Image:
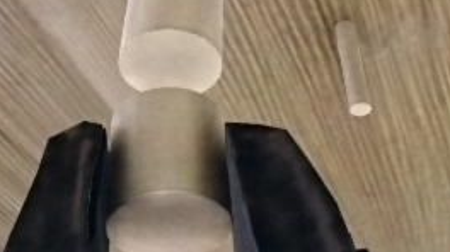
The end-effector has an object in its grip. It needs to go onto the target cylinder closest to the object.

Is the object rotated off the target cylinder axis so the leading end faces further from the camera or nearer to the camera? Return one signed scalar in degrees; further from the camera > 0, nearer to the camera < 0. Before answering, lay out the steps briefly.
If it were straight, the object would be seen about 54° from end-on
It's seen about 53° from end-on
Its back end leans 54 - 53 = 1° nearer to the camera, so its leading end points further from the camera
Answer: +1
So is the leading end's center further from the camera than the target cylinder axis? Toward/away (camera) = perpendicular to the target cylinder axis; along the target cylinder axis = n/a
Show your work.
Leading end at [168, 124], target cylinder at [170, 66]
Gap along the axis ≈ 18.3 mm
Pushed straight on, it lands at [172, 70]
Its miss has a component of 4.1 px further from the camera
Scale that way ≈ 2.38 px/mm
Offset = 4.1 / 2.38 = 1.7 mm
Answer: yes
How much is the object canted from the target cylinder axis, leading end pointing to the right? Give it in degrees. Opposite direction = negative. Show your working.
Leading end at [168, 124]
20 mm back along its center line: [169, 193]
If it were straight, that would be at [162, 194]
The difference has a component of 6.5 px to the right
At about 4.26 px/mm, that's 6.5 / 4.26 = 1.5 mm
Its back end leans asin(1.5 / 20) = 4° that way, so its leading end points to the left
Answer: -4
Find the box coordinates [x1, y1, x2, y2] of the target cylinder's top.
[118, 29, 222, 98]
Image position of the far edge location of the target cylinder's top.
[168, 99]
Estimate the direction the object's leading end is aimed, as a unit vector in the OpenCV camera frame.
[-0.09, -0.63, 0.77]
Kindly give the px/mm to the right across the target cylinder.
3.6
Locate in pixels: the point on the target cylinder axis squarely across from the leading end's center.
[166, 120]
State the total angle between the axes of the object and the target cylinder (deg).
5
